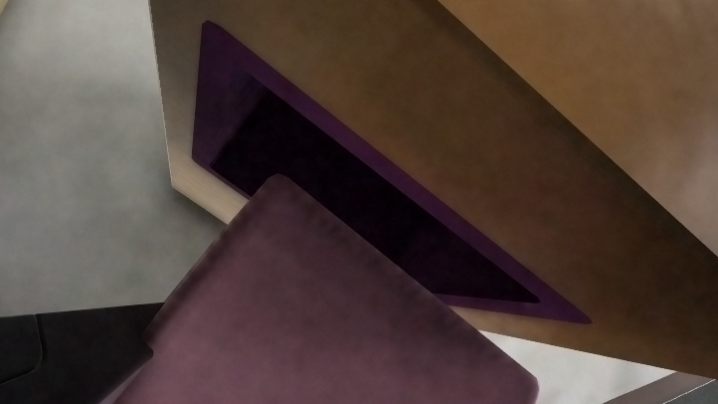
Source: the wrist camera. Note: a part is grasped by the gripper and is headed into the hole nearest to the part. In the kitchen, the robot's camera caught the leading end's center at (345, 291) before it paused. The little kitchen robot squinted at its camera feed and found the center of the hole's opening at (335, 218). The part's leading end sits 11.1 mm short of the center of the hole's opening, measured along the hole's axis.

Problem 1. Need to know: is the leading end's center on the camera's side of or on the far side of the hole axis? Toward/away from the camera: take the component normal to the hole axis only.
far side
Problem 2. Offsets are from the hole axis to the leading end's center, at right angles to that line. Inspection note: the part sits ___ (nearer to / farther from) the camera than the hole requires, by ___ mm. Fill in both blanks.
Farther from, 8.8 mm
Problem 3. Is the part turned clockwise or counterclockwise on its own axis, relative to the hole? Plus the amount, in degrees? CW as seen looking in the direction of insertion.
counterclockwise, 0.3 degrees
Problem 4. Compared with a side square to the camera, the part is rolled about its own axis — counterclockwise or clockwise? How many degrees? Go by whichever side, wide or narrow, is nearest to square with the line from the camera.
clockwise, 19.5 degrees
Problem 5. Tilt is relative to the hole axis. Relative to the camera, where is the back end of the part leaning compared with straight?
Toward the camera
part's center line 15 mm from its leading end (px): (311, 350)
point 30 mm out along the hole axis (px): (258, 341)
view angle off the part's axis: 73.7 degrees
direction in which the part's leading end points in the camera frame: [0.50, -0.73, 0.47]
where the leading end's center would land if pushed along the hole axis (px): (369, 251)
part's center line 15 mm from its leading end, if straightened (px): (311, 351)
